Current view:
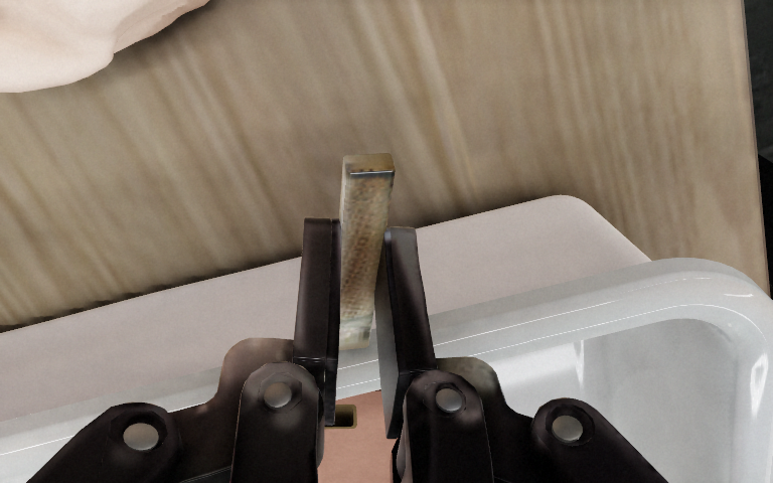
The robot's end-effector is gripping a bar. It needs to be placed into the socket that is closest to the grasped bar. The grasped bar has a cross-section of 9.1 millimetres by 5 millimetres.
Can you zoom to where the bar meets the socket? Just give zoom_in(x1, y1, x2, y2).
zoom_in(210, 180, 480, 450)
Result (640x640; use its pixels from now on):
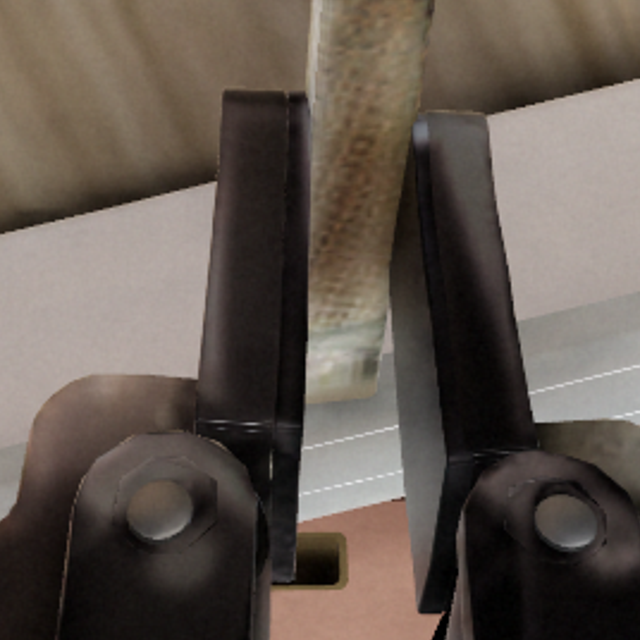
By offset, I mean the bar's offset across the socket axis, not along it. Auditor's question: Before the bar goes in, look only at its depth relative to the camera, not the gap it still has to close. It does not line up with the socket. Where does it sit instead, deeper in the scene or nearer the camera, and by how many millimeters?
Nearer the camera, 9 mm
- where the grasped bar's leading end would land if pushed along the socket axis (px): (302, 624)
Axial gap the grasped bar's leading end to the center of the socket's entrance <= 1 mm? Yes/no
no
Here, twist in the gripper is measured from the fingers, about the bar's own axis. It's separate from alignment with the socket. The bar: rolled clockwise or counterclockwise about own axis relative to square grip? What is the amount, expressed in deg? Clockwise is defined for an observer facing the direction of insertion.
counterclockwise, 8.5°
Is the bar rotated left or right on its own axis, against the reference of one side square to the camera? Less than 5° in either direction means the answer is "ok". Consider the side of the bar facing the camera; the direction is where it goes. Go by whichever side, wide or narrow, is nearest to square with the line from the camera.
right
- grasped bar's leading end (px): (330, 383)
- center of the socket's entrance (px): (298, 561)
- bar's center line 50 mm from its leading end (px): (367, 49)
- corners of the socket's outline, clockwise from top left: (256, 537), (338, 536), (340, 585), (256, 586)
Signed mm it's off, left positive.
-1 mm
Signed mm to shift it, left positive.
1 mm
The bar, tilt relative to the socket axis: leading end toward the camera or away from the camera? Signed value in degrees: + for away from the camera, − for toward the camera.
-1.0
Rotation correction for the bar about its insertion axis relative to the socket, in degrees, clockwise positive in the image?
+6.7
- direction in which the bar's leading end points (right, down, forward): [-0.10, 0.65, 0.75]
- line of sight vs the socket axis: 25.4°
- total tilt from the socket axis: 1.0°
